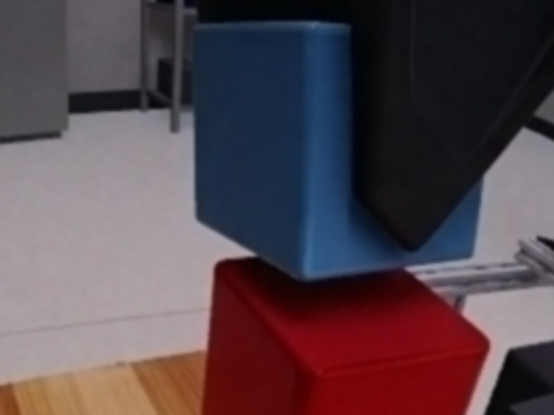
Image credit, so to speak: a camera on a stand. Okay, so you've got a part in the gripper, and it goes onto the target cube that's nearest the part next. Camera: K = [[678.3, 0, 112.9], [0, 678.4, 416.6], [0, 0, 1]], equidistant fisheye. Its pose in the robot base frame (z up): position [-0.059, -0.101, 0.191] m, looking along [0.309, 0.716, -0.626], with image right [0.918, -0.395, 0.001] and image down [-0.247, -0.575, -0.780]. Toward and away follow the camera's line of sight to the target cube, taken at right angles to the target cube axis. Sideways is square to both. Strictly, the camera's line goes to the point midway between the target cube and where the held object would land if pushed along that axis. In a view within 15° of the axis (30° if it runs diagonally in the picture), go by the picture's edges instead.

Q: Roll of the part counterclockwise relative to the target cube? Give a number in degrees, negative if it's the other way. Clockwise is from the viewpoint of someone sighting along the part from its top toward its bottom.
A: 4
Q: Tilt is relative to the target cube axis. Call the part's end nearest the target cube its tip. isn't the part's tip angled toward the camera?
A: yes
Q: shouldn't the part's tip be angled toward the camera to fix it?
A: no
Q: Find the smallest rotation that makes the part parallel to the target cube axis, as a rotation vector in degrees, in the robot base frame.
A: [8, 0, 0]
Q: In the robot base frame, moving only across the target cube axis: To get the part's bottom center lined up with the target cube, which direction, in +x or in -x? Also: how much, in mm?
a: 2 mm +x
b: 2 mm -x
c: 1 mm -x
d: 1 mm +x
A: b
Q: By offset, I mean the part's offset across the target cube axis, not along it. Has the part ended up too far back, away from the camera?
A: Yes
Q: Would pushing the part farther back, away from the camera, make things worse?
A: Yes
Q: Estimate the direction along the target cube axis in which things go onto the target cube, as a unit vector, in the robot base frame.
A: [0.00, 0.00, -1.00]
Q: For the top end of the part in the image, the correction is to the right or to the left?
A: right
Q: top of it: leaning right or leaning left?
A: left
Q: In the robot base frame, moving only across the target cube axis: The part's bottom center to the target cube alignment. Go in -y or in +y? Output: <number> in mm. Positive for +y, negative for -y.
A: -8
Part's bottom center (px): (330, 238)
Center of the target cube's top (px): (351, 297)
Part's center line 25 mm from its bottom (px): (338, 58)
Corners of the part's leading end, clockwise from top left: (192, 222), (350, 207), (476, 261), (300, 286)
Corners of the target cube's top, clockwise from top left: (206, 257), (378, 244), (501, 344), (309, 376)
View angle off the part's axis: 74°
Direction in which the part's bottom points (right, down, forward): [0.05, 0.85, 0.52]
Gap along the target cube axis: 4 mm
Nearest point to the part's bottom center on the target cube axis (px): (357, 266)
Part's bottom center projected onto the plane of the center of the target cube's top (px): (326, 267)
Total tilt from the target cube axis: 8°
